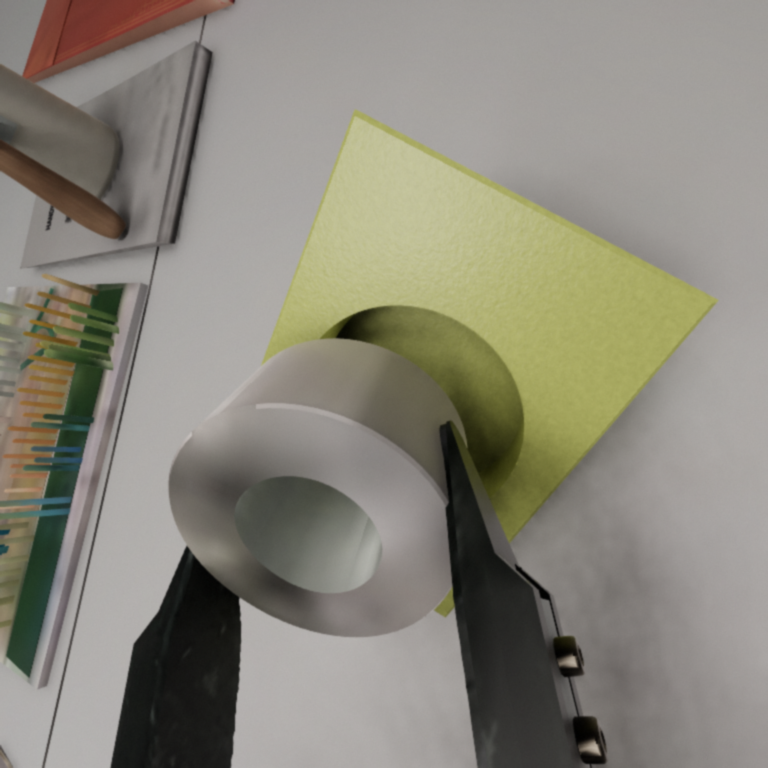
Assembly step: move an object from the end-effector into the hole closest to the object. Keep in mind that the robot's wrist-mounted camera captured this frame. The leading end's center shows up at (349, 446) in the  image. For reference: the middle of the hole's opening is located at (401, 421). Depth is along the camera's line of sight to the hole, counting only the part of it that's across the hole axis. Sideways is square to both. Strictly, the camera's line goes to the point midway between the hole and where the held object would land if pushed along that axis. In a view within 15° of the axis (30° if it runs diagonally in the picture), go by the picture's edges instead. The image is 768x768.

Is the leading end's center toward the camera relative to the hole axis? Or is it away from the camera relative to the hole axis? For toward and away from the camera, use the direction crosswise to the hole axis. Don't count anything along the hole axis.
Away
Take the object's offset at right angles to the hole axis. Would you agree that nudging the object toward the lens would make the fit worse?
No
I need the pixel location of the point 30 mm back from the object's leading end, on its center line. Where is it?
(310, 528)
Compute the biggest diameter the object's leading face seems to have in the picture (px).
234 px
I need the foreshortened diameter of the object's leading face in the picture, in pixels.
185 px
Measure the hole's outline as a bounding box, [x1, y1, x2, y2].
[296, 305, 524, 519]
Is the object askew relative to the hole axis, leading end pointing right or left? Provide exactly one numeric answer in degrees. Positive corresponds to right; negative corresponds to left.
-8
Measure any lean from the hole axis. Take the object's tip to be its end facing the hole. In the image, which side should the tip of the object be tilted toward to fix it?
Right
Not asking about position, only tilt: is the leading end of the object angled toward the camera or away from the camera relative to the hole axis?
Toward
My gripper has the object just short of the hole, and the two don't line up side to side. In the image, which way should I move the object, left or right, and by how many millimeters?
Right, 7.9 mm
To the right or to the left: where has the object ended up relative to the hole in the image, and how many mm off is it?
To the left, 7.9 mm
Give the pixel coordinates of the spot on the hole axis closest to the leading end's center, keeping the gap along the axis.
(393, 434)
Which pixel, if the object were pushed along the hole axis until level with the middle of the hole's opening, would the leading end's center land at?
(359, 433)
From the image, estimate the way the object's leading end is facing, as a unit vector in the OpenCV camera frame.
[0.20, -0.45, 0.87]
